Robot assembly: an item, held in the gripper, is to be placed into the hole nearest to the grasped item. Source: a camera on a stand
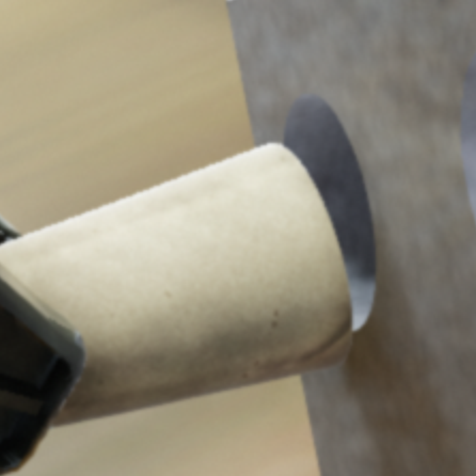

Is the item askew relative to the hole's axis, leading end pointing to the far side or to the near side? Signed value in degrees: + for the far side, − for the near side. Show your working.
Leading end at (305, 253)
20 mm back along its center line: (100, 315)
If it were straight, that would be at (97, 295)
The difference has a component of 2.0 px to the far side
At about 3.05 px/mm, that's 2.0 / 3.05 = 0.7 mm
Its rear end leans asin(0.7 / 20) = 2° that way, so its leading end points to the near side
Answer: -2

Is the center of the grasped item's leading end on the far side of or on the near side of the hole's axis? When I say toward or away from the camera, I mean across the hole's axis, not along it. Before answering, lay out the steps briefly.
Leading end at (305, 253), hole at (327, 212)
Gap along the axis ≈ 3.5 mm
Pushed straight in, it lands at (342, 246)
Its miss has a component of 7.2 px to the near side
Scale that way ≈ 3.72 px/mm
Offset = 7.2 / 3.72 = 1.9 mm
Answer: near side

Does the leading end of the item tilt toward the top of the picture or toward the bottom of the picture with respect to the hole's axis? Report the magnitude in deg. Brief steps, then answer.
Leading end at (305, 253)
20 mm back along its center line: (100, 315)
If it were straight, that would be at (97, 295)
The difference has a component of 19.5 px toward the bottom of the picture
At about 11.2 px/mm, that's 19.5 / 11.2 = 1.7 mm
Its rear end leans asin(1.7 / 20) = 5° that way, so its leading end points toward the top of the picture
Answer: up, 5°

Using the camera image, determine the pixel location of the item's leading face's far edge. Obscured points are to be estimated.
(272, 259)

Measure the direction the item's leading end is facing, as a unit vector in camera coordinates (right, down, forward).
[0.94, -0.27, 0.20]

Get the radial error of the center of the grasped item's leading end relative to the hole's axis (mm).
3.8 mm
